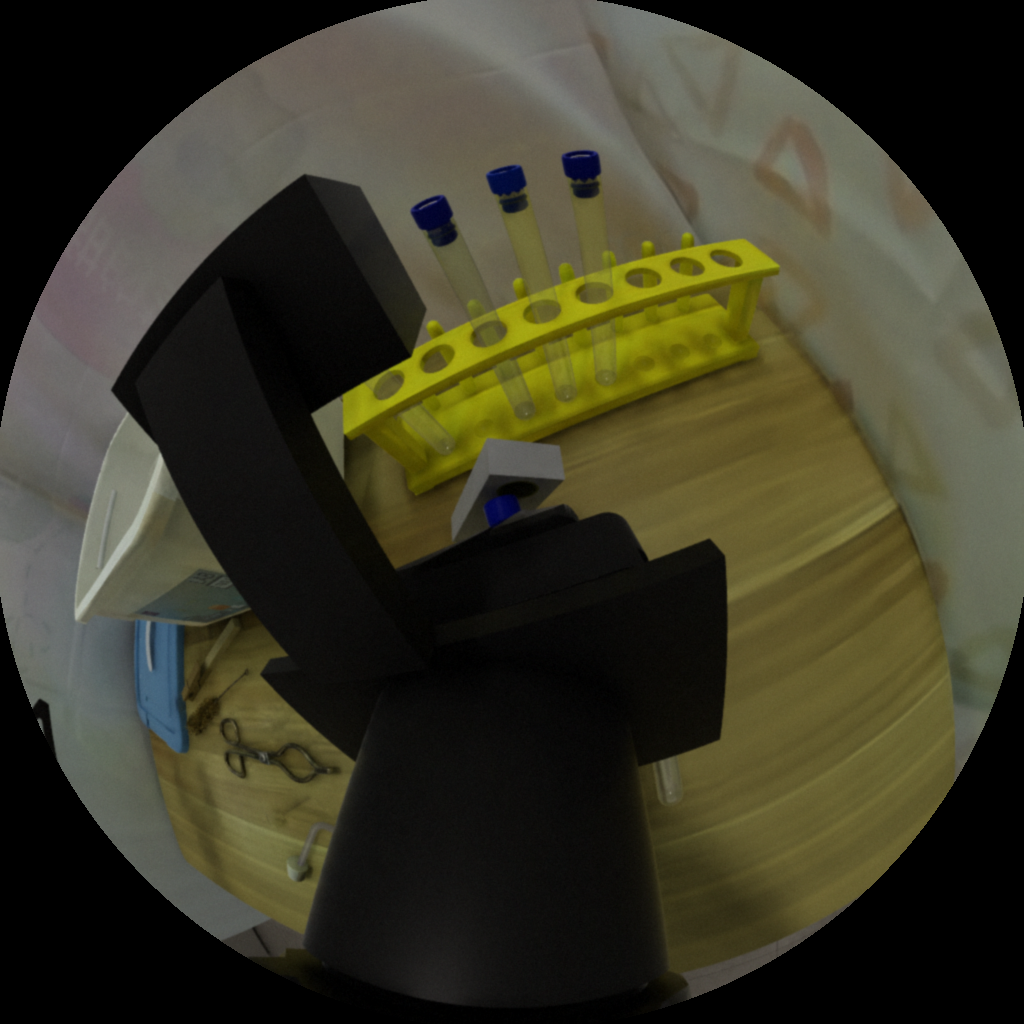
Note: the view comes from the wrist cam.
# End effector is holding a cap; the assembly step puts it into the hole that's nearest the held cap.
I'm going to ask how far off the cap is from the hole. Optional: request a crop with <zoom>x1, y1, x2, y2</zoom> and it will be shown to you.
<zoom>420, 440, 550, 570</zoom>
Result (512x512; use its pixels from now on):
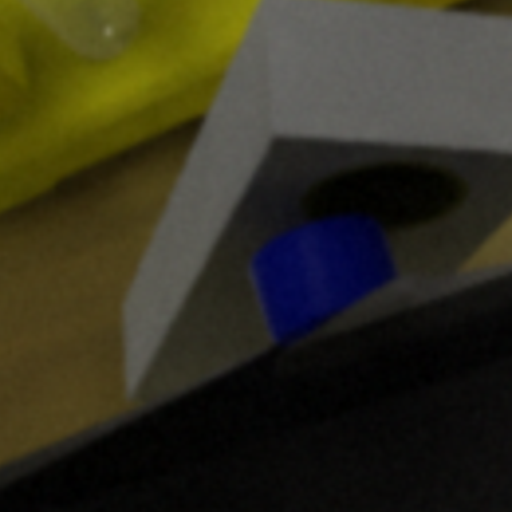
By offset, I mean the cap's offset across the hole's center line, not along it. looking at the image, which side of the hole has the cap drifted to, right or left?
left
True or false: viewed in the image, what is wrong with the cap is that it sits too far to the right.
False
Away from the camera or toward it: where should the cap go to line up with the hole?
Toward it
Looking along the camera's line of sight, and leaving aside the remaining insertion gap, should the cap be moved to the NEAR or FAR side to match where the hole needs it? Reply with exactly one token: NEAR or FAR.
NEAR
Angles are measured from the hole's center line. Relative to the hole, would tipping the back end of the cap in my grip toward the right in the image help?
No
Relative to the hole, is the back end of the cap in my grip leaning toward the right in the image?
Yes
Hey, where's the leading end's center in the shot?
[313, 242]
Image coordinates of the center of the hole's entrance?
[384, 199]
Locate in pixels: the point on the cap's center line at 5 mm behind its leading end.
[327, 282]
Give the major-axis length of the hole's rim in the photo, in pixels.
151 px
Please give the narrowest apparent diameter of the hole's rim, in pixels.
62 px
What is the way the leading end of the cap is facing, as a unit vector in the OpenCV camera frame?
[-0.32, -0.92, 0.24]
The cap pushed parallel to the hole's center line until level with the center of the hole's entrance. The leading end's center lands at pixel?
[311, 220]
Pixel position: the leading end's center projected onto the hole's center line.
[386, 221]
